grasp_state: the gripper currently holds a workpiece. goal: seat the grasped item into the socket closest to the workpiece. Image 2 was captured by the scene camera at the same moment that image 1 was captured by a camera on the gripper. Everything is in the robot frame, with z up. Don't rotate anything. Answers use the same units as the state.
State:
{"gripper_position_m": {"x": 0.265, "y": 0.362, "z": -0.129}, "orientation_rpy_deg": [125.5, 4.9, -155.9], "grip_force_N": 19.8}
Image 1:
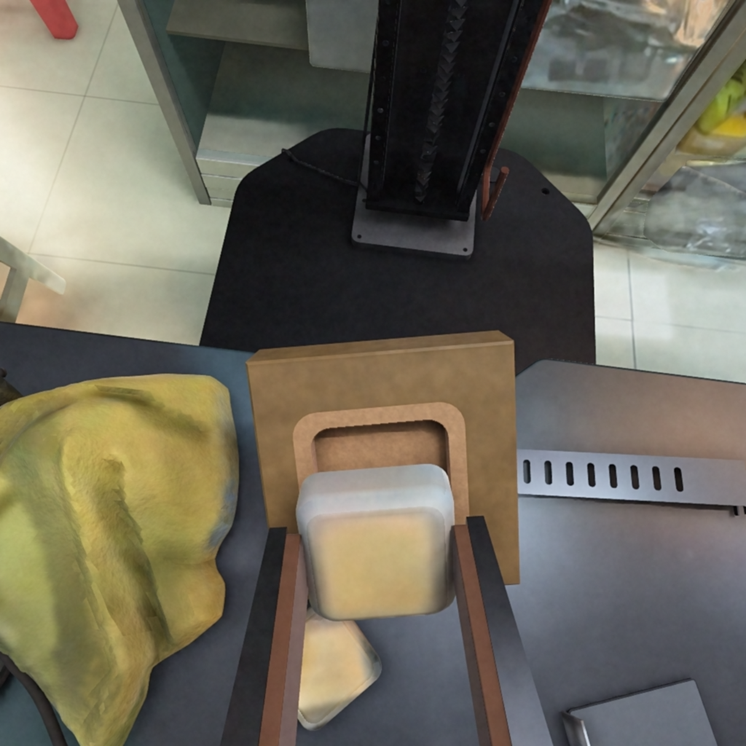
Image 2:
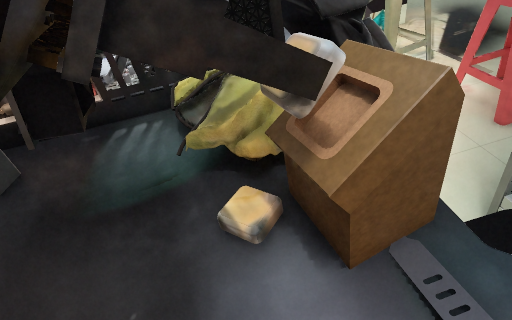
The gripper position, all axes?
{"x": 0.265, "y": 0.362, "z": -0.129}
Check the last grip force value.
19.8 N
